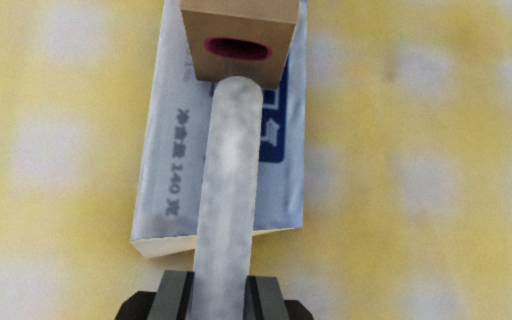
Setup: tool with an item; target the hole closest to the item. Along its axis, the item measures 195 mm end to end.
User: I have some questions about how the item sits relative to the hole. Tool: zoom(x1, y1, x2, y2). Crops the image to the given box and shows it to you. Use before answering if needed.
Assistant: zoom(150, 0, 400, 250)
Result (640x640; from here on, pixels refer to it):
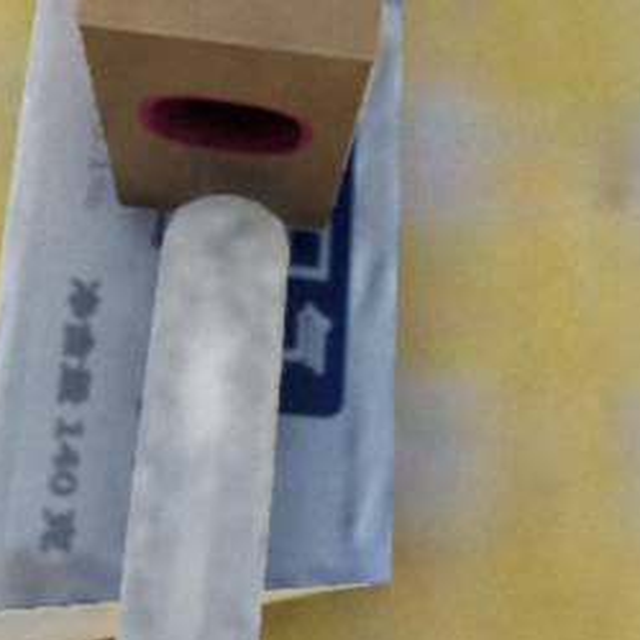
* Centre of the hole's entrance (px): (225, 127)
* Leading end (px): (232, 198)
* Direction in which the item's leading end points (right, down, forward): [0.10, -0.96, 0.28]
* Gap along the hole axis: 2.6 mm
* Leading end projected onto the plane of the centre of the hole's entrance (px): (235, 178)
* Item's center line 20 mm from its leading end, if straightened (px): (212, 366)

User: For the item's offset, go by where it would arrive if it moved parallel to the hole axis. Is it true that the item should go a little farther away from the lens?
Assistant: No

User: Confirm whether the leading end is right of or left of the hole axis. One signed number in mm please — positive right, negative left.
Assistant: 1.7

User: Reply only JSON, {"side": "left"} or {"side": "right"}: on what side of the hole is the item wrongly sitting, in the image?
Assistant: {"side": "right"}

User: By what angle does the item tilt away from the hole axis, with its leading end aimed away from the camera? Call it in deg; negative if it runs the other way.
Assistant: 3

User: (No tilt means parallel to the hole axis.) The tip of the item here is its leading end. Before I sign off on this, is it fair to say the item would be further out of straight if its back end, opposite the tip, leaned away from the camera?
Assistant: No

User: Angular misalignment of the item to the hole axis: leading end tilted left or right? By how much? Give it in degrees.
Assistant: 1° right
